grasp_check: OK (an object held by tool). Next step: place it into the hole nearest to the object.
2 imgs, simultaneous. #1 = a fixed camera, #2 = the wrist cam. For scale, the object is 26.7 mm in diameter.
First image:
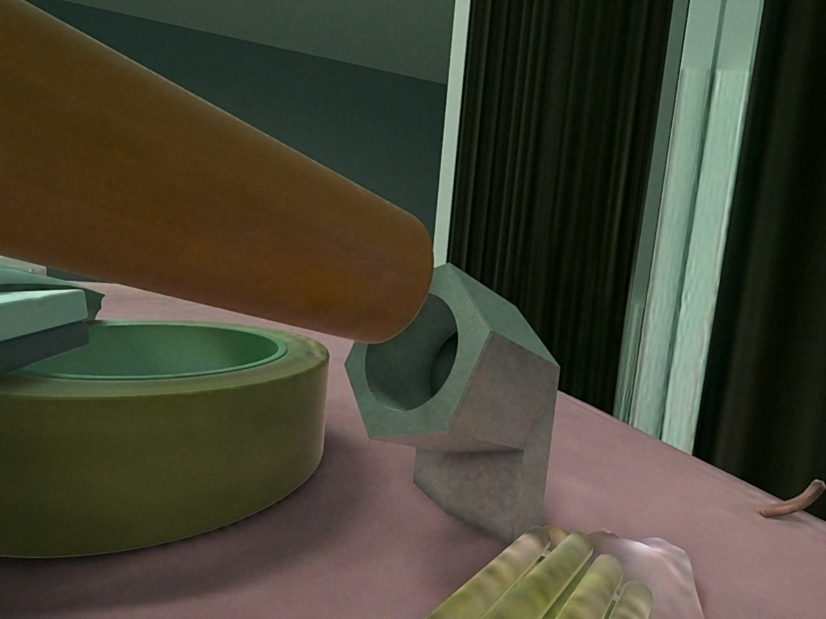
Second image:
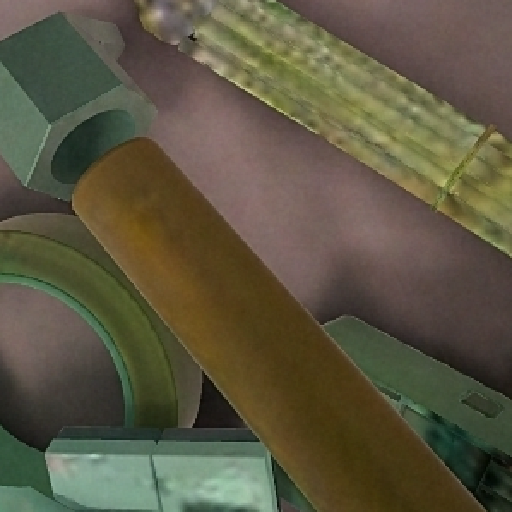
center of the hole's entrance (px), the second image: (94, 147)
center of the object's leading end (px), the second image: (112, 172)
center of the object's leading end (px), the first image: (386, 278)
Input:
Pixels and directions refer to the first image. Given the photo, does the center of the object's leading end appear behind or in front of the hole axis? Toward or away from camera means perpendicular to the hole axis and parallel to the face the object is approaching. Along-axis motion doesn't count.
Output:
in front
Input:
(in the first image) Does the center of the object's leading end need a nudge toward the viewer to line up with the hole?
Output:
no
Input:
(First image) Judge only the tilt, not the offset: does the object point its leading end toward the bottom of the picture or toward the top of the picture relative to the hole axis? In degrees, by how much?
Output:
5 degrees up
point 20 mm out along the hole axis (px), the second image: (135, 199)
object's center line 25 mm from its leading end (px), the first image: (274, 235)
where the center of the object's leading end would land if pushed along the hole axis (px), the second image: (78, 130)
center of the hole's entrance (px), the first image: (407, 349)
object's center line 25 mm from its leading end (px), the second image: (174, 246)
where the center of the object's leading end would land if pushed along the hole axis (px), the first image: (436, 305)
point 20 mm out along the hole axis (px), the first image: (340, 322)
